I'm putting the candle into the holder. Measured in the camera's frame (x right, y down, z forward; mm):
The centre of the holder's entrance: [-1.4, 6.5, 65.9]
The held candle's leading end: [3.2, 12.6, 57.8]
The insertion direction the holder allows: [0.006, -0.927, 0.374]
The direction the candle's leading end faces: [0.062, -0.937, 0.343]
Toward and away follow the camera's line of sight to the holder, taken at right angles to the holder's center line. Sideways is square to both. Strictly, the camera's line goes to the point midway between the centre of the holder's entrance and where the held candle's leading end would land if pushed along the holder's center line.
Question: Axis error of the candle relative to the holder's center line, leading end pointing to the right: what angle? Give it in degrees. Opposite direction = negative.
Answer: 3
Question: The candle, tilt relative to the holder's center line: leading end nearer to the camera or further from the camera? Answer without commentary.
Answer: Nearer
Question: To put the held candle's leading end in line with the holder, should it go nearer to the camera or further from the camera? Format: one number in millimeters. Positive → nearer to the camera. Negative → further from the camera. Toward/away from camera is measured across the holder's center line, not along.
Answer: -5.2
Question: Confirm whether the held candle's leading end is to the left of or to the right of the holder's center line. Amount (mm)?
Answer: Right, 4.6 mm
